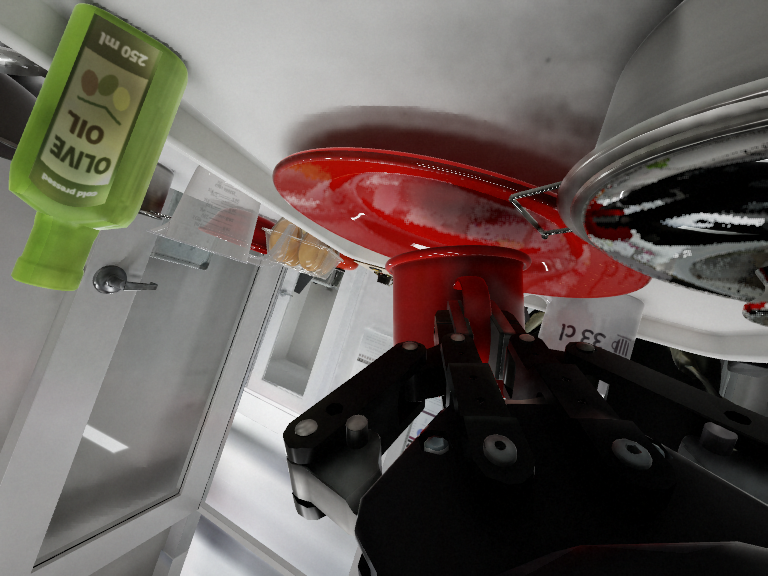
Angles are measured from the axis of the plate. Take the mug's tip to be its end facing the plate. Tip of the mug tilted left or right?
Left
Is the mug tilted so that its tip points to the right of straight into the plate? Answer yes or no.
no
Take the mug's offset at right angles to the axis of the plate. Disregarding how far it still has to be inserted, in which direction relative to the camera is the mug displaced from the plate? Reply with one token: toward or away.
toward
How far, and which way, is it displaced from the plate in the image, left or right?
10 mm right
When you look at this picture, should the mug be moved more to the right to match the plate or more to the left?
left
